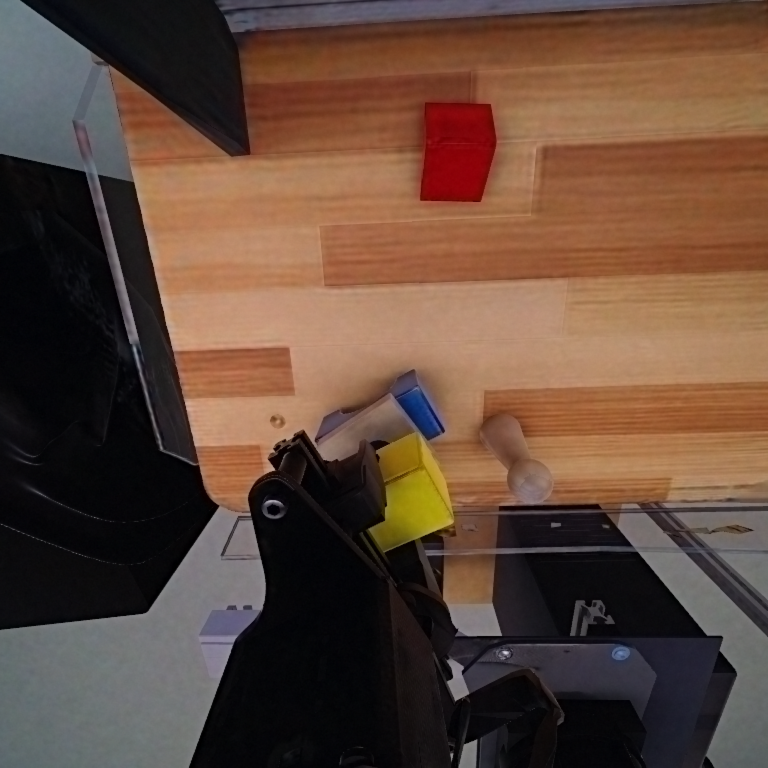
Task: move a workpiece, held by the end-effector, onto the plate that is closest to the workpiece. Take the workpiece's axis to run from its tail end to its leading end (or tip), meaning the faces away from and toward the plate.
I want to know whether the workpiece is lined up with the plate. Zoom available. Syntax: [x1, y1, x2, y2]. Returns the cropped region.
[170, 300, 440, 570]
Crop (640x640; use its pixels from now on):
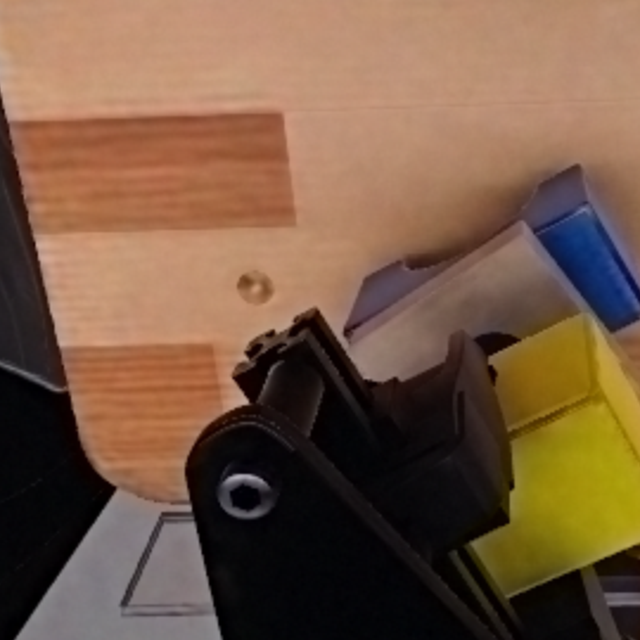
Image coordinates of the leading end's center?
(477, 435)
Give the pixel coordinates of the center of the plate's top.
(494, 371)
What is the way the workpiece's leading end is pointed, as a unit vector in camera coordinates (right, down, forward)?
[0.02, -0.30, 0.95]
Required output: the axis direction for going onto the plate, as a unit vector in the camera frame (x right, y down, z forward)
[0.02, -0.33, 0.94]
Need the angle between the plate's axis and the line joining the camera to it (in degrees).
30
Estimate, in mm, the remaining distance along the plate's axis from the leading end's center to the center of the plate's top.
18 mm
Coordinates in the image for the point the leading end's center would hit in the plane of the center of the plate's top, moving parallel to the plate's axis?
(481, 385)
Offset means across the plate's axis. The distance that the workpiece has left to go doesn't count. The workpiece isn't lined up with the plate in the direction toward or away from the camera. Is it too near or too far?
Too far
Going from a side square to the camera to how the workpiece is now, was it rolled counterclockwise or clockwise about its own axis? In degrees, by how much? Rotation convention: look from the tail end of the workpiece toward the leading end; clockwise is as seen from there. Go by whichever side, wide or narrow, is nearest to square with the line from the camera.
33° counterclockwise
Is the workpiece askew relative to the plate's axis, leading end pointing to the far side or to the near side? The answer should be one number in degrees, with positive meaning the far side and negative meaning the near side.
1
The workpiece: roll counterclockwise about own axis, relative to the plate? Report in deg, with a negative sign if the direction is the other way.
-8
